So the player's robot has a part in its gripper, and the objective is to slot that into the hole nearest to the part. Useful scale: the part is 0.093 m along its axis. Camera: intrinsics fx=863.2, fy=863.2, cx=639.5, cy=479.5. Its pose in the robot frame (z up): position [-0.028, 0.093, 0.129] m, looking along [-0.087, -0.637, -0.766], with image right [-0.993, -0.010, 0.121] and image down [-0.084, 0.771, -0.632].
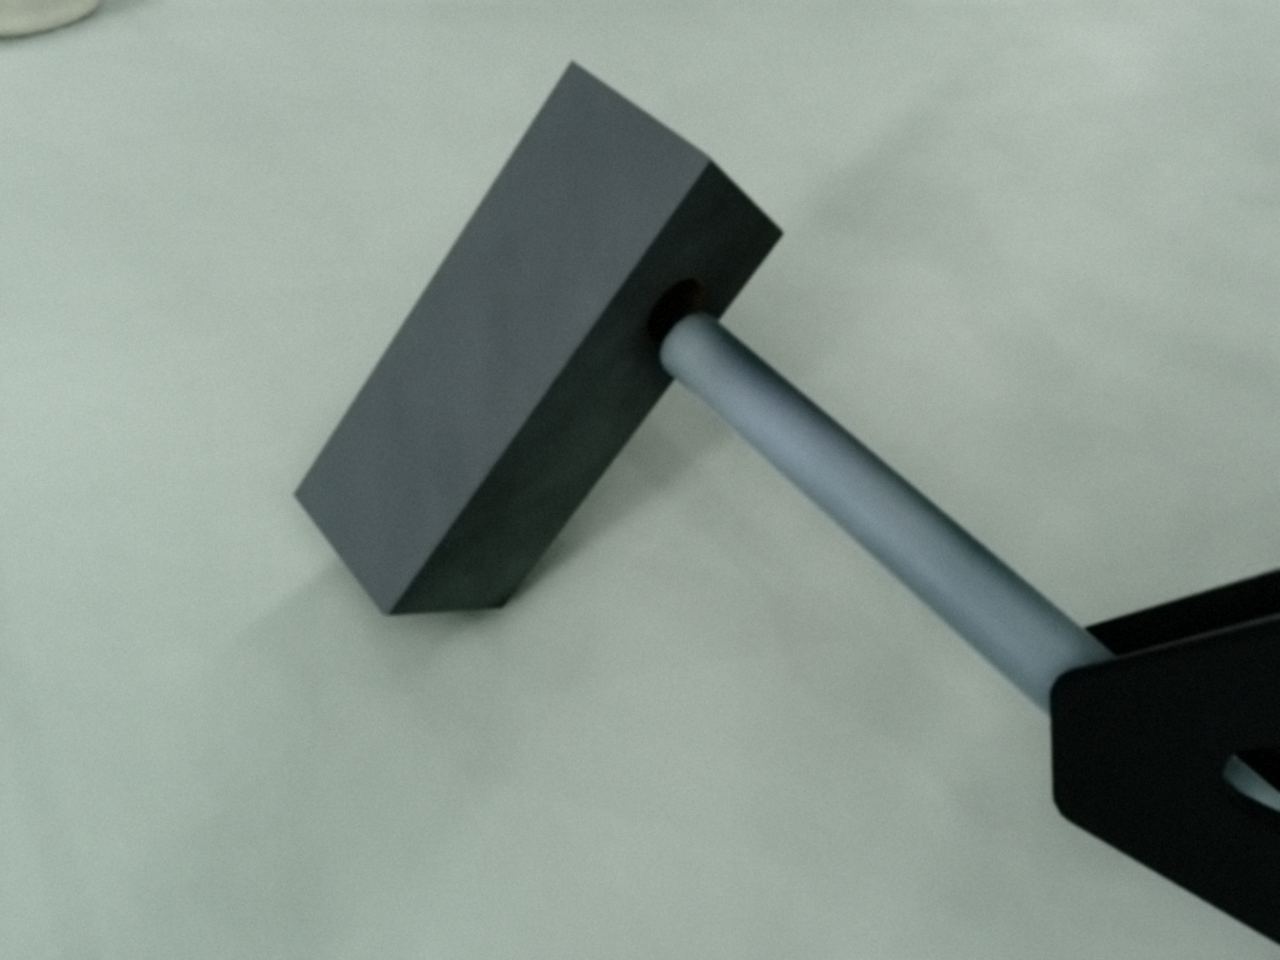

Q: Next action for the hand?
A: Move the part 2.1 mm toward the top of the picture and 1.2 mm to the near side. Then slide it straight in.

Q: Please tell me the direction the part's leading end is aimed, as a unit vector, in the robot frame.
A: [0.65, -0.76, 0.00]

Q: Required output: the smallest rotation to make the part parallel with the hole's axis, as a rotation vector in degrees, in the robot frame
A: [0, 0, 1]

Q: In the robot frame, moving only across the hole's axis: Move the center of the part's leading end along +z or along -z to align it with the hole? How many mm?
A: +z, 2.3 mm

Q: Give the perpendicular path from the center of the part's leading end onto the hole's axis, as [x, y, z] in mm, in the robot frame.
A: [-0.5, -0.5, 2.3]

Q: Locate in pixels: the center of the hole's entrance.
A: (675, 311)

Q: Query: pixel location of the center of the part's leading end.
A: (682, 336)

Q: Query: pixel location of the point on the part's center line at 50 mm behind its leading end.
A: (963, 583)

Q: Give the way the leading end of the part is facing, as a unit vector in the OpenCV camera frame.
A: [-0.63, -0.64, 0.43]

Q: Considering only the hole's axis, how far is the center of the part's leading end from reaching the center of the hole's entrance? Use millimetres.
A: 2.8 mm

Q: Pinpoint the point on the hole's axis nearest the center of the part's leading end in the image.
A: (688, 322)

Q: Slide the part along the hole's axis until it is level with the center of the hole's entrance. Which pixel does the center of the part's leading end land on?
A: (669, 325)

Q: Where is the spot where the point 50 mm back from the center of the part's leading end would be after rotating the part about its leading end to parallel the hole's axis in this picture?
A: (969, 578)
